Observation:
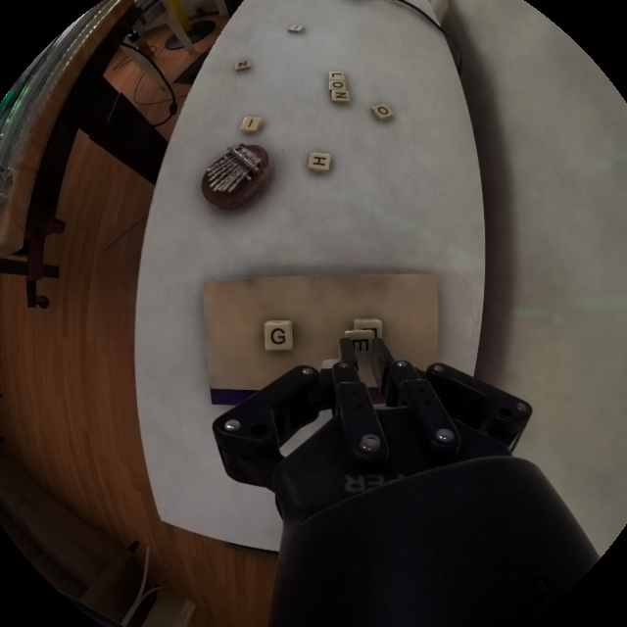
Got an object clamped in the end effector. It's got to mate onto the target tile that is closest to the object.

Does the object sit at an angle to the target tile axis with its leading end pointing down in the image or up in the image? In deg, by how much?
Can't tell exactly from this view: probably between 10° up and 24° down. I'd look again from closer, or from another side.
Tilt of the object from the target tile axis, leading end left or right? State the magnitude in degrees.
Can't tell exactly from this view: somewhere between 30° left and 5° right. A closer look or another angle would help.
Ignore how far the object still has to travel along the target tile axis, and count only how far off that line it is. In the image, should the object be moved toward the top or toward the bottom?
Top
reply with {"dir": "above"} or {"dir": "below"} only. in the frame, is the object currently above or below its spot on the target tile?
{"dir": "below"}
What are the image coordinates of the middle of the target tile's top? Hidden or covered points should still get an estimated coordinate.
(369, 333)
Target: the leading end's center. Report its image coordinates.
(358, 344)
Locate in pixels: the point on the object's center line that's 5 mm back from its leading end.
(359, 345)
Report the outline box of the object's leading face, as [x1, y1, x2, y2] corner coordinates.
[344, 329, 372, 358]
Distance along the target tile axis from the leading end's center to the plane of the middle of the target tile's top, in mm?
Can't tell exactly from nearly end-on: probably 0 to 18 mm. A look from the side would help.
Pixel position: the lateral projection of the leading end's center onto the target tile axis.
(373, 335)
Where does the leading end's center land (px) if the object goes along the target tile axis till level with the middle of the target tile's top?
(355, 341)
